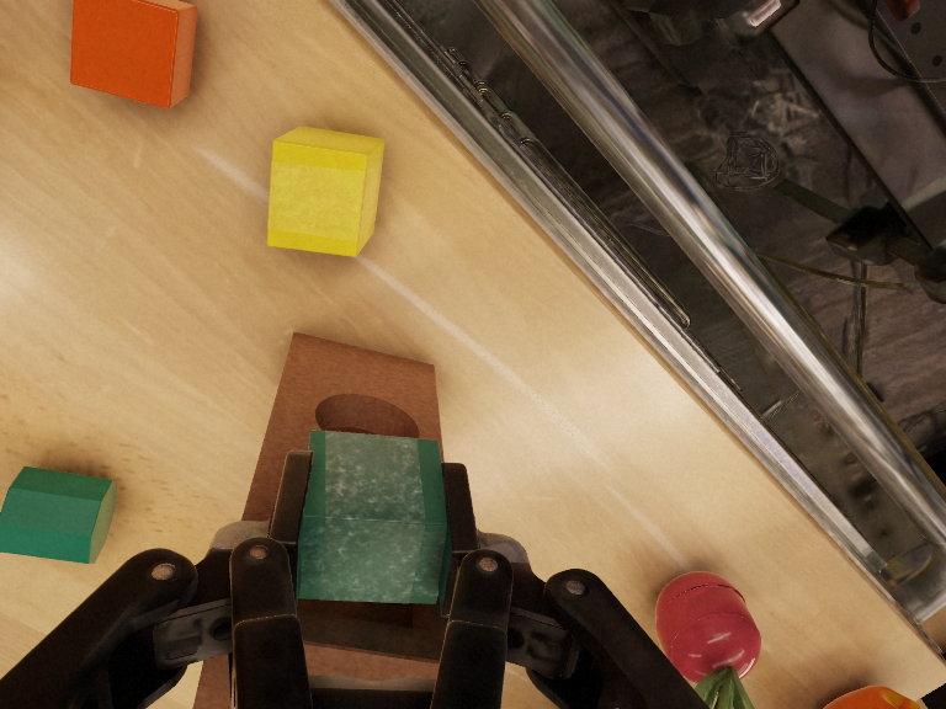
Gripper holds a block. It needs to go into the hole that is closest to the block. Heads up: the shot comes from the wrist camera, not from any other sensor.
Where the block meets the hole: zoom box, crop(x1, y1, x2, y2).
crop(180, 419, 470, 709)
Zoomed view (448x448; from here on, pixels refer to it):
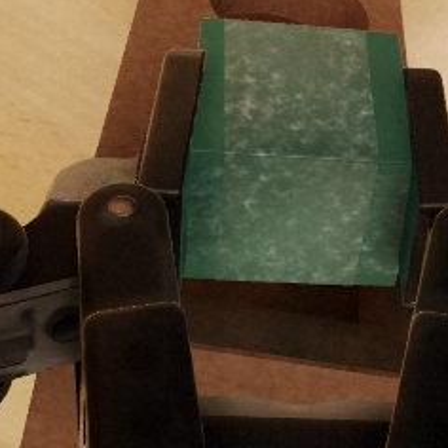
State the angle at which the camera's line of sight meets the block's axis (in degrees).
50
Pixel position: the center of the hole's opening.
(277, 222)
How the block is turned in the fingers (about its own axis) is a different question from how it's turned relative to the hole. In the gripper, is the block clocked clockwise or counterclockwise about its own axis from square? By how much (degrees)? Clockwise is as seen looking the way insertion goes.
2° counterclockwise
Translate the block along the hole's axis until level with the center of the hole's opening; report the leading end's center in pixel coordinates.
(277, 230)
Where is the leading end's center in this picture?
(285, 205)
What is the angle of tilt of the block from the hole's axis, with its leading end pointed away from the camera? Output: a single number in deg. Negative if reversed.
0
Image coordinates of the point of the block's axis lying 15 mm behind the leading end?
(295, 138)
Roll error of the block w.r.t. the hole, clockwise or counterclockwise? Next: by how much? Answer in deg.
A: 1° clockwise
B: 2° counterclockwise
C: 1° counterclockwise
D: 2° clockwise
B
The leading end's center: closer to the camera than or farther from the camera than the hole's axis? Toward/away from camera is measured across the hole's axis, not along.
closer
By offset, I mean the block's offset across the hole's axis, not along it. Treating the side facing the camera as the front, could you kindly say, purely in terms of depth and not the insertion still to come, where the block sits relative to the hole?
In front of it
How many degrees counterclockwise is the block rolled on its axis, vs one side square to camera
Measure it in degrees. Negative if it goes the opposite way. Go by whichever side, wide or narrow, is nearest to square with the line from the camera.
+6
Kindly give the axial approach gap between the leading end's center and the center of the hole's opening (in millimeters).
6.0
